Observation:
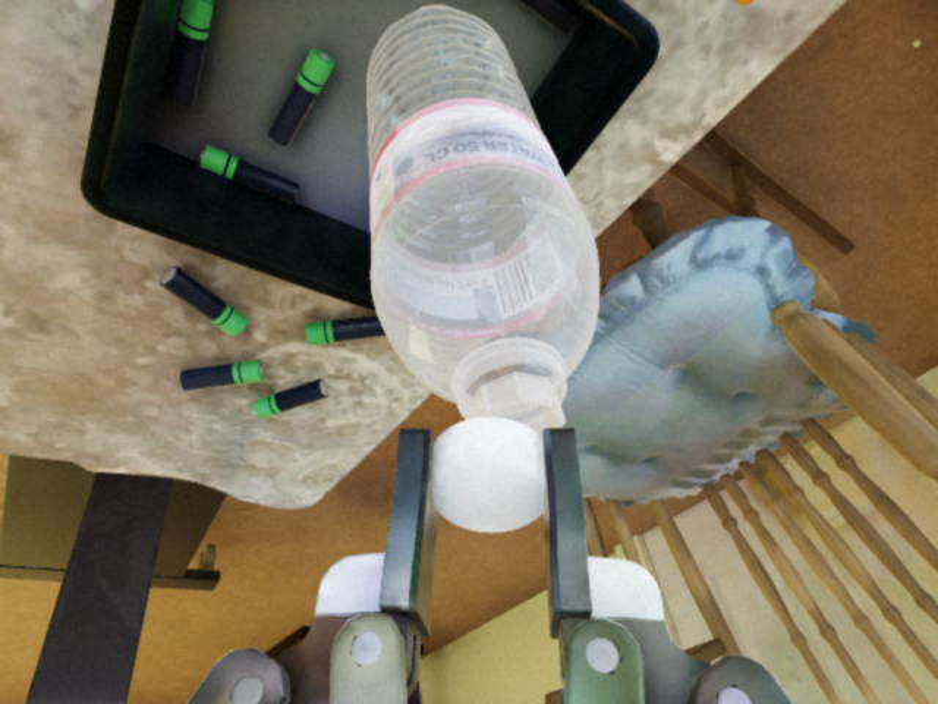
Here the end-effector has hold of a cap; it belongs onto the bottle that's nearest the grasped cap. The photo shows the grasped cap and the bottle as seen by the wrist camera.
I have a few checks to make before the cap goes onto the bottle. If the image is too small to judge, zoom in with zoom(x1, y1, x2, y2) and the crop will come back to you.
zoom(350, 300, 650, 600)
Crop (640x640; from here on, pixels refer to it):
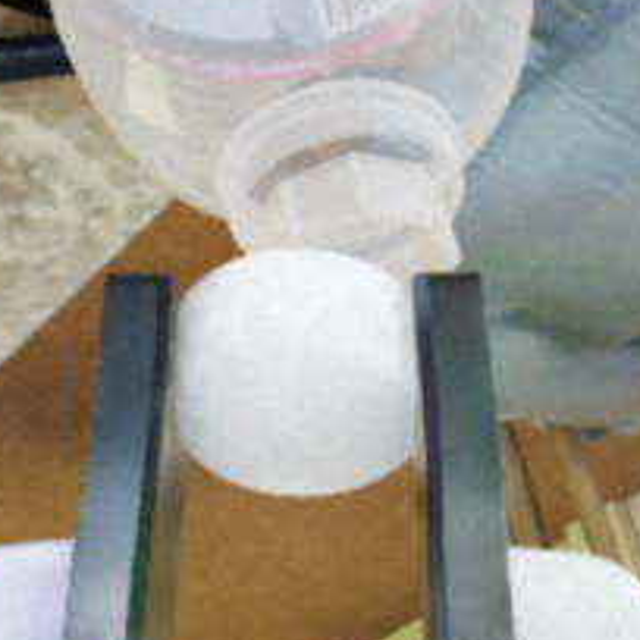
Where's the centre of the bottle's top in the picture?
(362, 272)
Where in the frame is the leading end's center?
(299, 339)
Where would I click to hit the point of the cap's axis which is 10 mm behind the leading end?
(297, 417)
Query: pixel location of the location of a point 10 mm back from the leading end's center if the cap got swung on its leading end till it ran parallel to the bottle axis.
(315, 425)
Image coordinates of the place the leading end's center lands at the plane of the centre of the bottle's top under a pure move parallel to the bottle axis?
(291, 292)
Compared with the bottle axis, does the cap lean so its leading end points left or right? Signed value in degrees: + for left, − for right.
-8
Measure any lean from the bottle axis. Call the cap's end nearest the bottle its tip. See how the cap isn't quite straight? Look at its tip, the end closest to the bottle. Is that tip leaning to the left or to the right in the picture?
Right
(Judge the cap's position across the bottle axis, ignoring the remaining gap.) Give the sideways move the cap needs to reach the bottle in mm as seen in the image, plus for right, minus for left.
+7.9 mm
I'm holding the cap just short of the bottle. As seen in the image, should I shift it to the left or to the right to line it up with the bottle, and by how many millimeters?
To the right, 7.9 mm
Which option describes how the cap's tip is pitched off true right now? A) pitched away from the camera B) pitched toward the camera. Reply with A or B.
A
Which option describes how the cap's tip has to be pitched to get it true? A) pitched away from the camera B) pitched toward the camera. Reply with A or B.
B
